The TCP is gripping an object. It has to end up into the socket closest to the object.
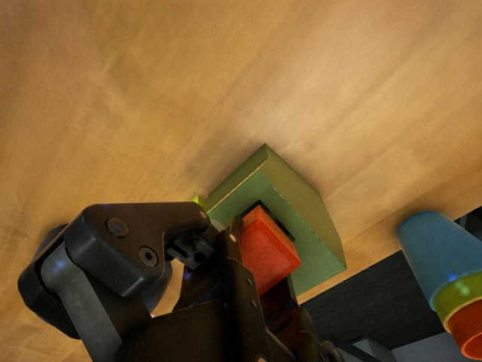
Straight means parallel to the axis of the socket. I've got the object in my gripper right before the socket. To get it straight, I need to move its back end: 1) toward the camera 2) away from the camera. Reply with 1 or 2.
2
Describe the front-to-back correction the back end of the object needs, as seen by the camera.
Leaning away from the camera
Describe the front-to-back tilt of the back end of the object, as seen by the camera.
Leaning toward the camera
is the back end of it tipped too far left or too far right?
right
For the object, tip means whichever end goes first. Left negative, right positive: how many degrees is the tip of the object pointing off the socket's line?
-10°
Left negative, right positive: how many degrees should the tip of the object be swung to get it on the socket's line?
10°
